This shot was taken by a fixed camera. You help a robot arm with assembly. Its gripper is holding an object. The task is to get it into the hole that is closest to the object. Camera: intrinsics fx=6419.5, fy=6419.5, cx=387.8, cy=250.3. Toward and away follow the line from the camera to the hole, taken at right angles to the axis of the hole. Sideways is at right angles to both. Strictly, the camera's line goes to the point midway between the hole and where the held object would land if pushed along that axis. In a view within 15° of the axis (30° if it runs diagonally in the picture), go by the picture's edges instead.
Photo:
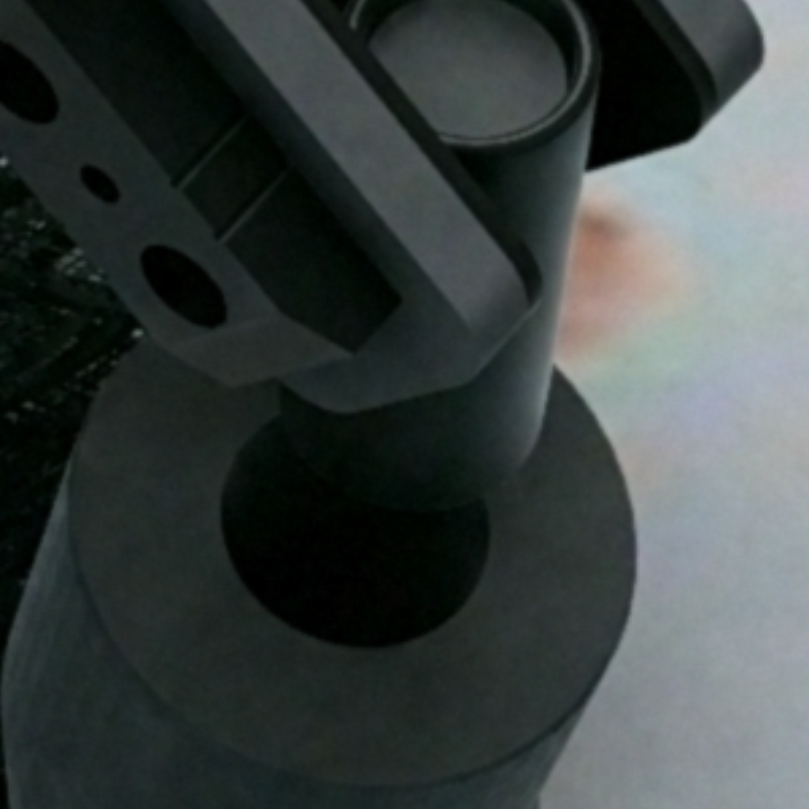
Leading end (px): [410, 400]
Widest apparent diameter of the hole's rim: 274 px
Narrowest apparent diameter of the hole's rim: 241 px
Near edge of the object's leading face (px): [363, 503]
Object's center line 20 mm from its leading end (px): [439, 227]
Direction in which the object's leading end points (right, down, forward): [-0.09, 0.56, 0.82]
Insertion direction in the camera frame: [-0.19, 0.46, 0.86]

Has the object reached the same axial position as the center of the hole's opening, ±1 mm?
No
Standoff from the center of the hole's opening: 8 mm
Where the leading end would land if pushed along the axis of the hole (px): [386, 455]

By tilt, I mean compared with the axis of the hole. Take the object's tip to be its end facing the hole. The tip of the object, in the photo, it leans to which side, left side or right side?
right

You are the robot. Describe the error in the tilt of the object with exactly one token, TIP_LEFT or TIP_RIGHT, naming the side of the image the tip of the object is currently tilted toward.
TIP_RIGHT

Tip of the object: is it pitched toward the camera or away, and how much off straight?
Toward, 3.4°

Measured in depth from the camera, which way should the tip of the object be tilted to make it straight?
Away from the camera

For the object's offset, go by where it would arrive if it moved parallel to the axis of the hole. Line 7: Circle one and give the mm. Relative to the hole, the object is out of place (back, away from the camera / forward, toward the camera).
Back, away from the camera, 5 mm
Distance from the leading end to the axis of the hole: 5 mm
